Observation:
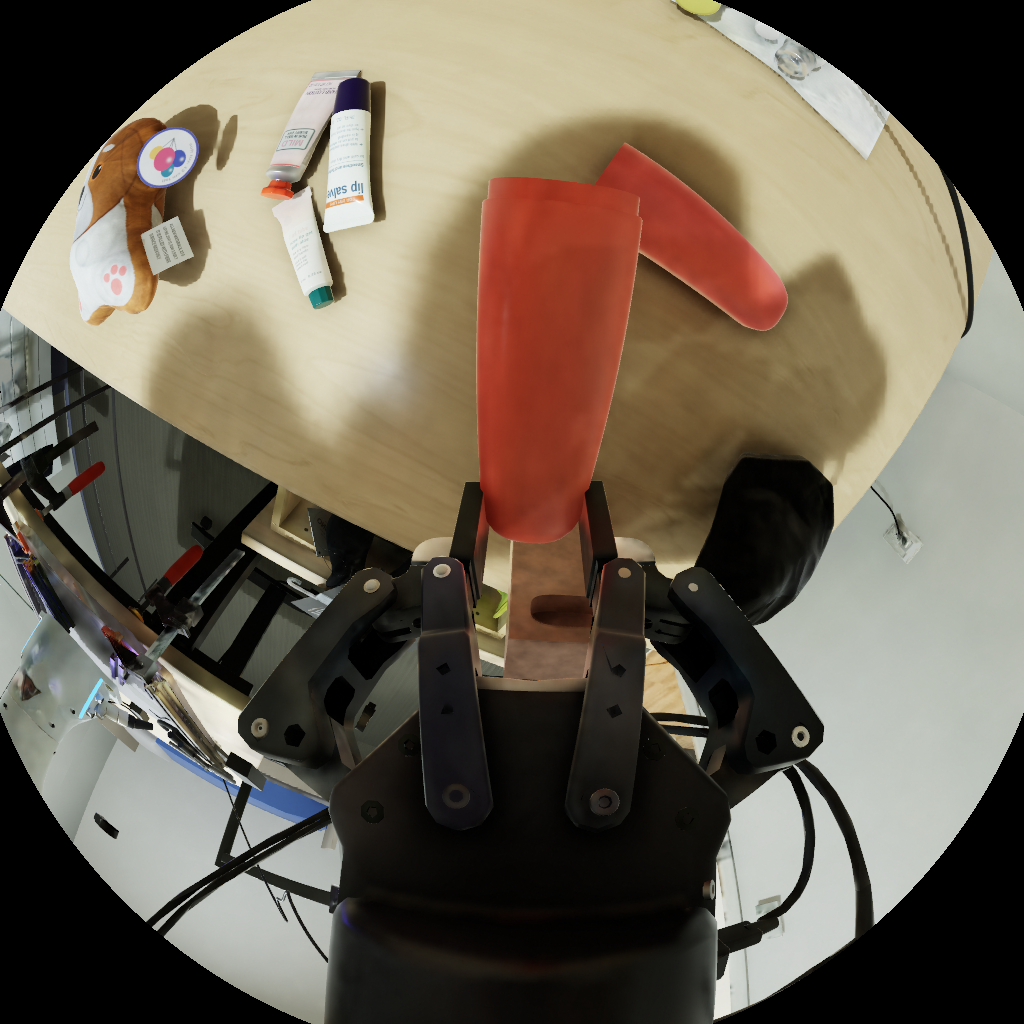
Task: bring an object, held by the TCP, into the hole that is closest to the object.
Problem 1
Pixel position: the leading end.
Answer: (528, 536)
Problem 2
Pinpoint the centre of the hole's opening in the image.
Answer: (572, 610)
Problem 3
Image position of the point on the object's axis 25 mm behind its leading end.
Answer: (535, 481)
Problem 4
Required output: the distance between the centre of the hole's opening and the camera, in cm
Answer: 15.8 cm
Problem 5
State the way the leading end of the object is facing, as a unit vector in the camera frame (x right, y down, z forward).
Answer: [-0.06, 0.80, 0.60]
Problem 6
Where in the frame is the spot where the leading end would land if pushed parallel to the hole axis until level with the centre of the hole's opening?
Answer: (521, 588)
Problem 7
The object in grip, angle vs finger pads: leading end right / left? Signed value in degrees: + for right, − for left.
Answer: -6
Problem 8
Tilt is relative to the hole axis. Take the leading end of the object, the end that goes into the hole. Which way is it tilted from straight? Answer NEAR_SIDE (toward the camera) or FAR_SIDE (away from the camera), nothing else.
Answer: FAR_SIDE
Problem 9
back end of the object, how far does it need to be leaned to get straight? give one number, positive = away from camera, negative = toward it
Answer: +4°
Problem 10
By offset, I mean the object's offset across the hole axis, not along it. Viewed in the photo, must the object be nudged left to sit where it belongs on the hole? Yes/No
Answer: No
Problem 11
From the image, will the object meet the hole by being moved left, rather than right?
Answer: No
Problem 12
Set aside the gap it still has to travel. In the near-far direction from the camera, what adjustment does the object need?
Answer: Move it nearer the camera.
